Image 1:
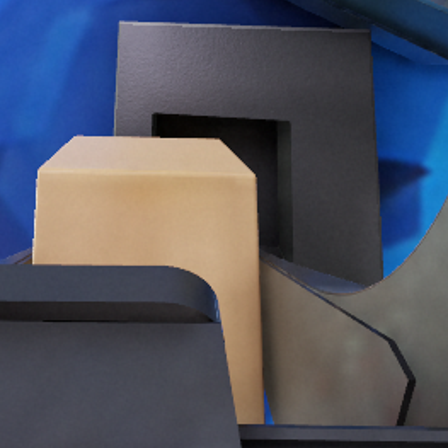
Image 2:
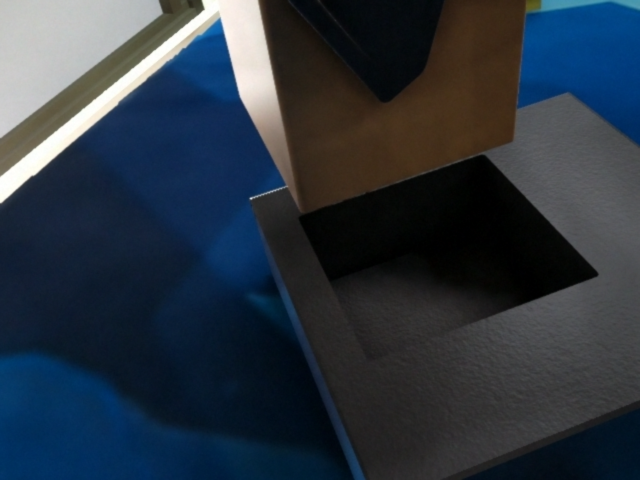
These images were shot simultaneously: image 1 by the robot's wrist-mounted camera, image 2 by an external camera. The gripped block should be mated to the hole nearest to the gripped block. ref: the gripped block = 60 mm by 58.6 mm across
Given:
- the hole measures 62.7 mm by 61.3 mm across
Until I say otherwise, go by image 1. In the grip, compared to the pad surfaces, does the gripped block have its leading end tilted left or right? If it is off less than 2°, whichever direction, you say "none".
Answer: none

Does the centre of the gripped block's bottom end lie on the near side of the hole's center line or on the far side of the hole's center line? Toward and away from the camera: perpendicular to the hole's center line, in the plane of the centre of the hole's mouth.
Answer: Far side

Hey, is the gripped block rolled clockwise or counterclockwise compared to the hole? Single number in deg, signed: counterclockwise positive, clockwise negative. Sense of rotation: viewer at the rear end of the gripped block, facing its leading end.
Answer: 2

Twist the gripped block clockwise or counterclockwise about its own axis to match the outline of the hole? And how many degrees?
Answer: Clockwise, 2°

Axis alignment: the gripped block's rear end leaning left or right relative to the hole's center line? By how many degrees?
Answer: Right, 5°
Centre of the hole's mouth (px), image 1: (219, 191)
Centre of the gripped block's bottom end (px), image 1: (145, 218)
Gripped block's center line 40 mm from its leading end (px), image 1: (145, 263)
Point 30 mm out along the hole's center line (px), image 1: (225, 214)
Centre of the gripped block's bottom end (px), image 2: (367, 118)
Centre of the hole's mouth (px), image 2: (434, 243)
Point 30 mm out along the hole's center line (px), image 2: (426, 155)
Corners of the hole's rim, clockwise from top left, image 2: (297, 216), (483, 153), (600, 275), (368, 361)
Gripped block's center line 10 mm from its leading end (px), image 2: (364, 88)
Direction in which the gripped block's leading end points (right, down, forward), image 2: [0.12, 0.69, 0.71]
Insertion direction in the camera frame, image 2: [0.17, 0.74, 0.65]
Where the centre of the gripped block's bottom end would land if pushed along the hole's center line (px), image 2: (377, 191)
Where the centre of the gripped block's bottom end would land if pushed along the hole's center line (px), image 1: (151, 198)

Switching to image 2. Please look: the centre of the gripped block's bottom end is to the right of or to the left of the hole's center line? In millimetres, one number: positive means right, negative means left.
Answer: -14.4
